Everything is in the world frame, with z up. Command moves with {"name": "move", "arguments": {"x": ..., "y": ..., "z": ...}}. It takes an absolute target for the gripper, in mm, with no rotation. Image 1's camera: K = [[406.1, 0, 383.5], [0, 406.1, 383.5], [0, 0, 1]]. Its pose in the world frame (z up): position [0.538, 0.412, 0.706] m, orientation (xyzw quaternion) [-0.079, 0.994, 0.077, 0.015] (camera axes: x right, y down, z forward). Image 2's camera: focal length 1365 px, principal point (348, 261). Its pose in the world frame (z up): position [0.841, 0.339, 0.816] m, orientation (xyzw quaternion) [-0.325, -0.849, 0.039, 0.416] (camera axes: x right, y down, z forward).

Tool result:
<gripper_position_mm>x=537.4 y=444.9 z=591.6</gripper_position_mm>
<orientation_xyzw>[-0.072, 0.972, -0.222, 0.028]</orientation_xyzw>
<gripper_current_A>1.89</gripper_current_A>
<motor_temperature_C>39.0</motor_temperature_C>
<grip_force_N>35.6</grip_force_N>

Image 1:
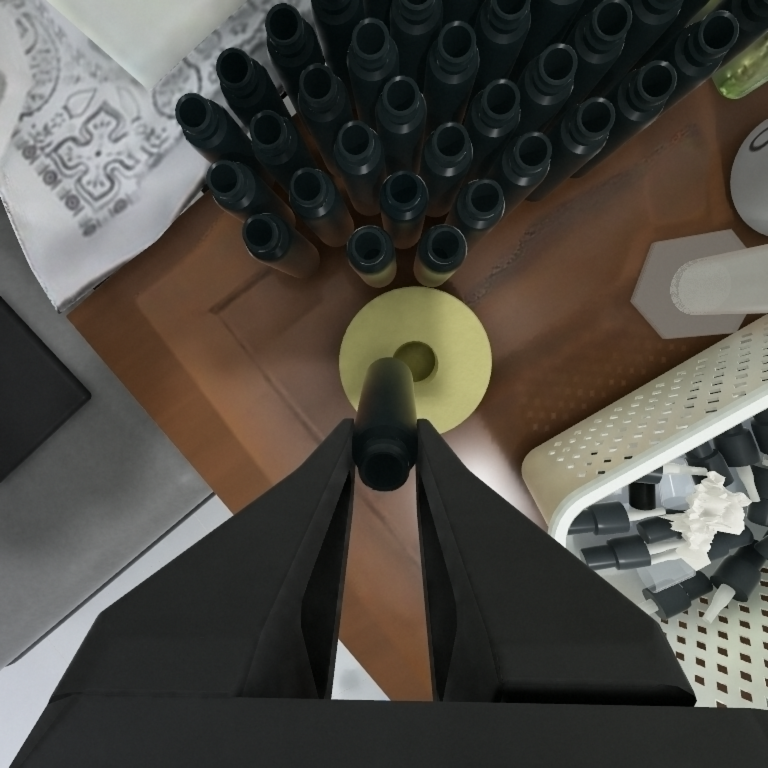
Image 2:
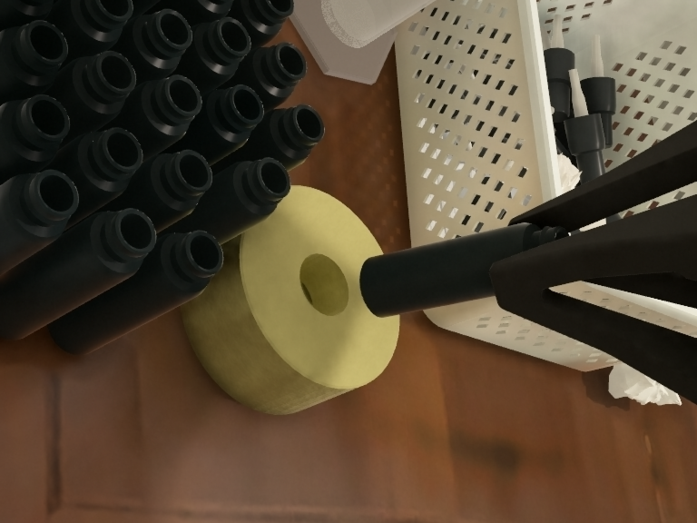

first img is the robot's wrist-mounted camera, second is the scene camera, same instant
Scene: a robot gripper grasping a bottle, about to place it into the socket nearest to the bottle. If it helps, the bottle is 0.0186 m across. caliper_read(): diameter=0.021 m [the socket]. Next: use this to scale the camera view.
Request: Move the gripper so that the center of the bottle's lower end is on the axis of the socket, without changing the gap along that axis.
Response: {"name": "move", "arguments": {"x": 527.0, "y": 440.0, "z": 591.6}}

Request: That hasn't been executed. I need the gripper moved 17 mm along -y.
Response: {"name": "move", "arguments": {"x": 537.4, "y": 427.9, "z": 591.6}}
